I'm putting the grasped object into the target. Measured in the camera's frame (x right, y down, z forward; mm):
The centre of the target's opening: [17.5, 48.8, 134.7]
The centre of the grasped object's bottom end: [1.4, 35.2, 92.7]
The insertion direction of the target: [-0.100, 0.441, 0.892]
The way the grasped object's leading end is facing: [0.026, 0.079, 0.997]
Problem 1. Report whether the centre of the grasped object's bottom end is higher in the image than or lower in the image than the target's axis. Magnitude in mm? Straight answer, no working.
Lower, 6.5 mm
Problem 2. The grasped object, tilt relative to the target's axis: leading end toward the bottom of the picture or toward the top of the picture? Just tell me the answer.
Up
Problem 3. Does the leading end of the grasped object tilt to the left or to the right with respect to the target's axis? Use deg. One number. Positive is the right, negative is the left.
7
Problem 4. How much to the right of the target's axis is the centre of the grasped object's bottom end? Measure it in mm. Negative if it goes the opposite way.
-20.4
